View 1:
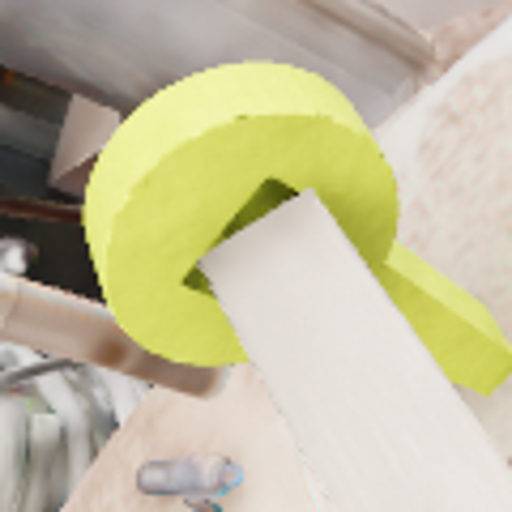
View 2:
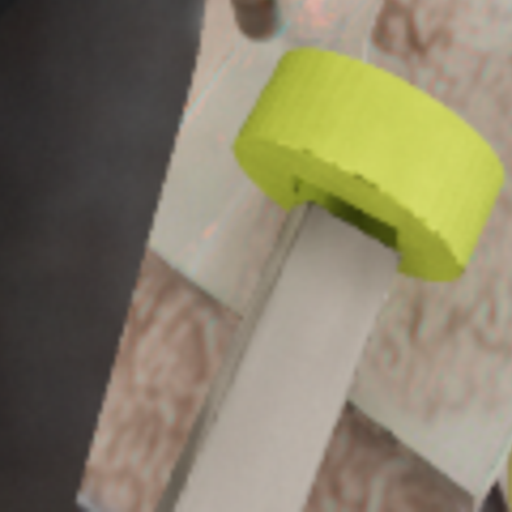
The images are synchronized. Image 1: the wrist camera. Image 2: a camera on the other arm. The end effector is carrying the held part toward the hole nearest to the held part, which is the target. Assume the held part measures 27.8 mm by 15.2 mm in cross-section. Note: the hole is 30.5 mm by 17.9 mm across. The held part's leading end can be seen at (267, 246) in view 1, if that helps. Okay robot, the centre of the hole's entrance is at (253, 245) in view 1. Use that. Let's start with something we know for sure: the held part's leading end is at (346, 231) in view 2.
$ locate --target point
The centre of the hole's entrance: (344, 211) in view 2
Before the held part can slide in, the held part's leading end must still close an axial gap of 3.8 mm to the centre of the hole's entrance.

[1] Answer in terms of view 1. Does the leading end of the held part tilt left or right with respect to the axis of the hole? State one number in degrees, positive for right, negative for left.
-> -3

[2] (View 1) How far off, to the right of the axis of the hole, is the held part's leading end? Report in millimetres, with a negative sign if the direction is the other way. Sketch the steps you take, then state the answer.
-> Leading end at (267, 246), hole at (253, 245)
Gap along the axis ≈ 3.8 mm
Pushed straight in, it lands at (263, 237)
Its miss has a component of 11.9 px right
Scale that way ≈ 4.75 px/mm
Offset = 11.9 / 4.75 = 2.5 mm
So: 2.5

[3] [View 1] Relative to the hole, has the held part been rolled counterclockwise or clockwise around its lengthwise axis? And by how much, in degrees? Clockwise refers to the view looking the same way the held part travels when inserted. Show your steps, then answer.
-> Across its leading end, its midline runs from (211, 282) to (324, 210)
Matched to the hole, that would run from (228, 296) to (308, 195)
So it's rolled about 24° clockwise
So: clockwise, 24°

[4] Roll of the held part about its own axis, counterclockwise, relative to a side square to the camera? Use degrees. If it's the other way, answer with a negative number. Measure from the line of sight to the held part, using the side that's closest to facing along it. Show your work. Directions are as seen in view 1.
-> Across its leading end, its midline runs from (211, 282) to (324, 210)
Square to the camera, that would run from (211, 282) to (324, 211)
So it's rolled about 0°
So: 0

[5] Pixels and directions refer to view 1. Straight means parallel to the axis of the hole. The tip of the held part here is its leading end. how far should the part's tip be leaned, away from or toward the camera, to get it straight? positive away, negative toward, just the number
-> -3°

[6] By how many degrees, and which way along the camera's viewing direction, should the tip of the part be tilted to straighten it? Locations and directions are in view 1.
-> 3° toward the camera
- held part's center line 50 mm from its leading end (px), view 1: (340, 362)
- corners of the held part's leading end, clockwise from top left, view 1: (195, 259), (310, 186), (337, 234), (227, 305)
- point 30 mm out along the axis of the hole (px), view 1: (289, 319)
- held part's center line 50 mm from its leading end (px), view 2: (258, 439)
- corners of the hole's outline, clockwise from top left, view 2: (291, 172), (398, 229), (397, 250), (293, 194)
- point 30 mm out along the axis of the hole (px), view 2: (286, 327)
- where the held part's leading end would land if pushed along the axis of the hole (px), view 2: (353, 217)

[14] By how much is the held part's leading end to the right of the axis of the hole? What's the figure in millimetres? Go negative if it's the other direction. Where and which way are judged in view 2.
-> 2.6
